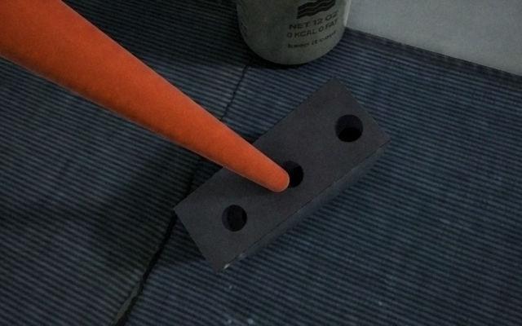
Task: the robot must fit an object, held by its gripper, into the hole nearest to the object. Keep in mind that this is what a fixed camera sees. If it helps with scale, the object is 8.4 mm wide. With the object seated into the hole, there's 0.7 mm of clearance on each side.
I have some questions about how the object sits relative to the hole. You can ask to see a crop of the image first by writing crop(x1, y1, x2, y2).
crop(250, 130, 350, 230)
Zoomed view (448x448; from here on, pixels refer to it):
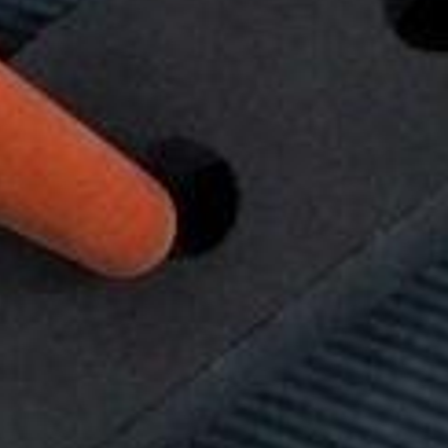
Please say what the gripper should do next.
Swing the object's back end 3° right and 7° down in the image, pivoting on its leading end. Move the object 3.4 mm right and 2.2 mm up in the image. Then slide it straight in.
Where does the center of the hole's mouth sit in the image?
(176,198)
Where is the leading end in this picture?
(126,225)
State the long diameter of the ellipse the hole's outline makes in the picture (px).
123 px
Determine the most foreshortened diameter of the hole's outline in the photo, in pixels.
120 px
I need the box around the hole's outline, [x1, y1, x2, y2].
[116, 137, 238, 260]
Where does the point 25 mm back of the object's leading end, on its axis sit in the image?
(21,160)
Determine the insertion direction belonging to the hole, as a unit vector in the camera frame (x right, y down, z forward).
[0.26, 0.09, 0.96]
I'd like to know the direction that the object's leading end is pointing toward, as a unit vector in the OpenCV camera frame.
[0.31, 0.21, 0.93]
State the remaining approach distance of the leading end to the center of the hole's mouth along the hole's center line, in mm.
Can't tell exactly when looking along the axis: roughly 0 to 13 mm. A side view would help.
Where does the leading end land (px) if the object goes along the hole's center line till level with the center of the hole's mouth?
(134,227)
